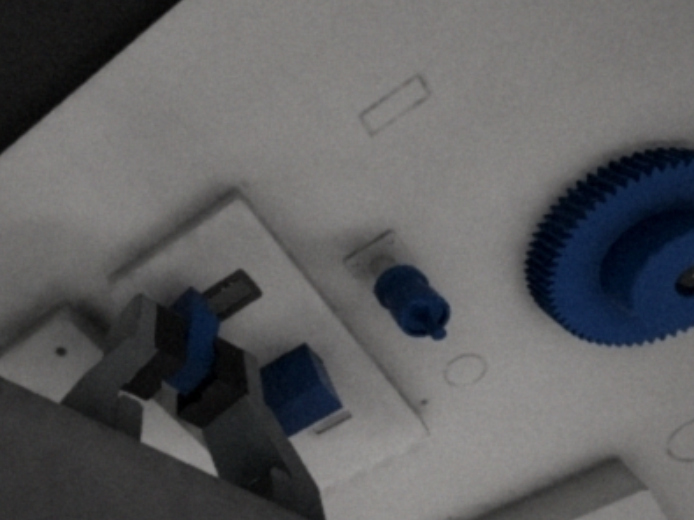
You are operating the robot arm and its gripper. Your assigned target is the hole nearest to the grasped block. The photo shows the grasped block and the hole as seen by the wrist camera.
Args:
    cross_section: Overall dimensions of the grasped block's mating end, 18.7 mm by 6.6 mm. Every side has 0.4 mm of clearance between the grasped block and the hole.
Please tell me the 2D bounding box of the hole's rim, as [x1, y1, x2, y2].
[187, 277, 253, 326]
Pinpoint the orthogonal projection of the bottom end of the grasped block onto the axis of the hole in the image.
(221, 308)
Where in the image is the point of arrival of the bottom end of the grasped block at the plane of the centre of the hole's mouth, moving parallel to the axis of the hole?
(177, 305)
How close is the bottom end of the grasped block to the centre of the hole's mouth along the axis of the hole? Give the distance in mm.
3.1 mm
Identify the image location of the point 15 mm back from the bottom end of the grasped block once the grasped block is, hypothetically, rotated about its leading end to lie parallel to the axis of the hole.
(180, 345)
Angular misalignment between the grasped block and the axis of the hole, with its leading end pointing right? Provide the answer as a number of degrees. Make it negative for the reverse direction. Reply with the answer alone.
-1
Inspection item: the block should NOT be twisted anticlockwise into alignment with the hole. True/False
True
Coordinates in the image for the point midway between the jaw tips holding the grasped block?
(182, 334)
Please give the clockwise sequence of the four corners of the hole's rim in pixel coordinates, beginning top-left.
(187, 311), (239, 277), (253, 293), (201, 326)
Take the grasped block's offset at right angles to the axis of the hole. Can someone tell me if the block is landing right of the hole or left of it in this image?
It's landing left of it.
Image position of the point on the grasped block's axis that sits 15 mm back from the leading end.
(181, 345)
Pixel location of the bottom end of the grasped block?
(178, 311)
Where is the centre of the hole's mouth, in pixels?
(220, 302)
